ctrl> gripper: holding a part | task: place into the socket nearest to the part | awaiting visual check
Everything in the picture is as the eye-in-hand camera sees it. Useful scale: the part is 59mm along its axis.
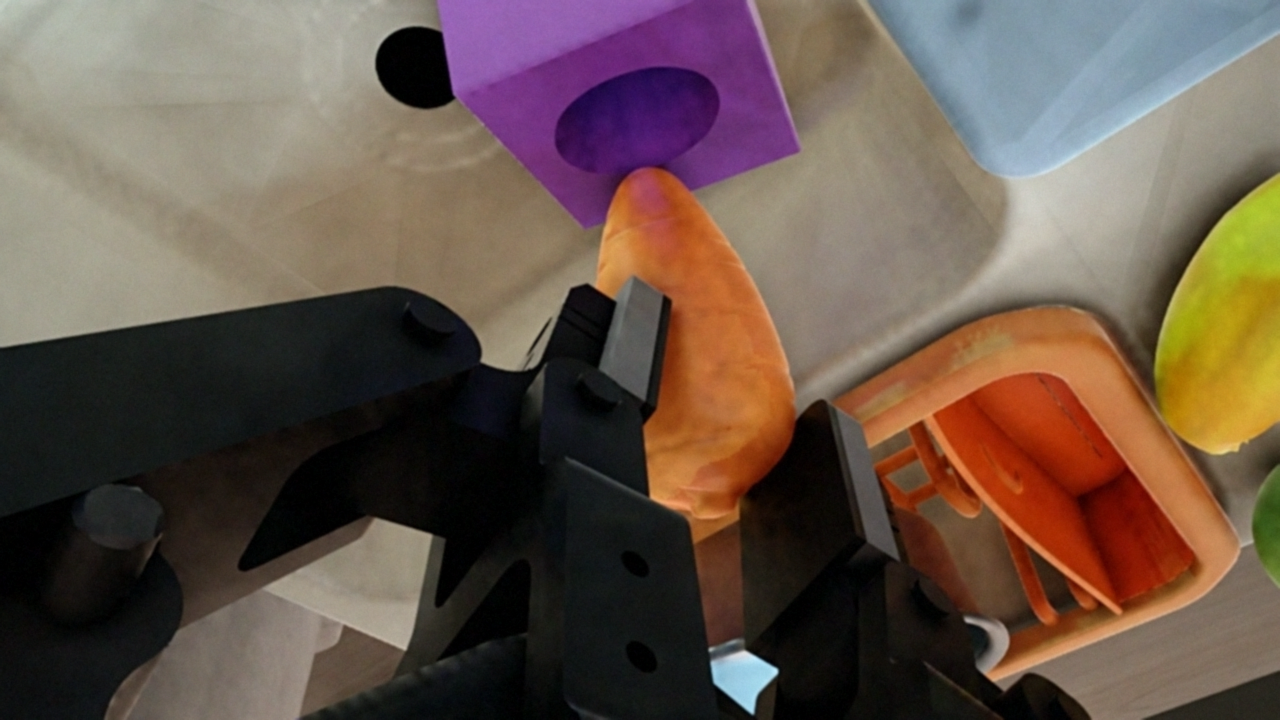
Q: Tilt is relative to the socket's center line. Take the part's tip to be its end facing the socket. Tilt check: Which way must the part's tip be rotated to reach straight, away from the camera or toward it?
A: The tip must be rotated 4° away from the camera.
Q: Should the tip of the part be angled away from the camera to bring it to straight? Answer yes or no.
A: yes
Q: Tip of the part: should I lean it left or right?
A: Left.
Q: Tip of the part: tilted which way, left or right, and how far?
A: 2° to the right
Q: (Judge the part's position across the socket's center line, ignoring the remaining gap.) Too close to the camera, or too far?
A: Too far.
